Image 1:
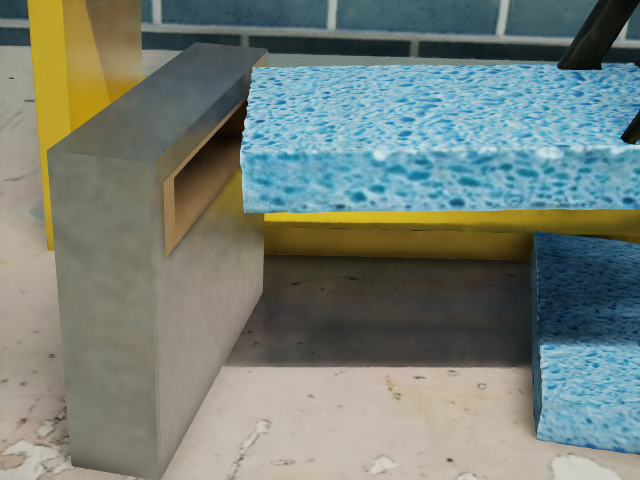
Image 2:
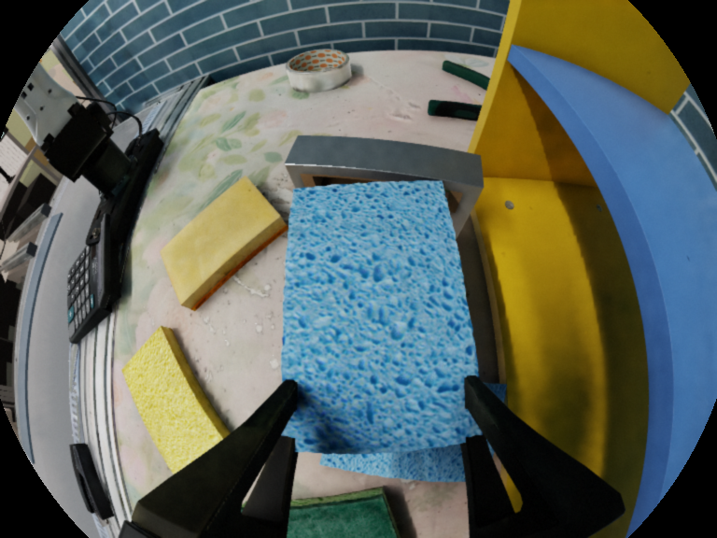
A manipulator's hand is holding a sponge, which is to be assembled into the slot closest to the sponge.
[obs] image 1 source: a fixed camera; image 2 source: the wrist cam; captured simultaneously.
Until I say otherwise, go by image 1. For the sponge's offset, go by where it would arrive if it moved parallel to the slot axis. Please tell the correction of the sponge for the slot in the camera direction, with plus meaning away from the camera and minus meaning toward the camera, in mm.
+7.9 mm
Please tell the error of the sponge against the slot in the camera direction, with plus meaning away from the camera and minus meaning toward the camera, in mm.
-7.9 mm
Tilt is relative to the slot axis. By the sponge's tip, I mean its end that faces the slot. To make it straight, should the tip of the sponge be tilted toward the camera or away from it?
The tip should be tilted 12° away from the camera.
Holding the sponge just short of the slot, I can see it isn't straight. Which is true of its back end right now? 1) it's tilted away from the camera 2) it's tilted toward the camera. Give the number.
1
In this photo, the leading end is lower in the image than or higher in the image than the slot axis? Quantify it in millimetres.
higher, 7.7 mm
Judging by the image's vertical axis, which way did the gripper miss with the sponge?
Up
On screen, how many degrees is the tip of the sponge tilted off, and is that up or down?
7°, down
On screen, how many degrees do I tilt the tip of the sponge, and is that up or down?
7°, up
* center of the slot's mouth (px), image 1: [220, 156]
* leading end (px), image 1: [245, 131]
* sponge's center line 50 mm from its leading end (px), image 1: [430, 129]
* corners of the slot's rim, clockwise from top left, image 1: [255, 89], [254, 141], [175, 240], [173, 176]
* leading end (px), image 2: [367, 191]
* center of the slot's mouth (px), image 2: [379, 191]
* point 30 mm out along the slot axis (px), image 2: [370, 237]
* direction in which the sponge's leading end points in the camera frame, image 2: [-0.04, -0.92, 0.39]
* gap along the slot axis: 8.6 mm
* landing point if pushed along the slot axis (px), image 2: [370, 179]
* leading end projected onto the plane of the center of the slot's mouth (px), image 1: [215, 127]
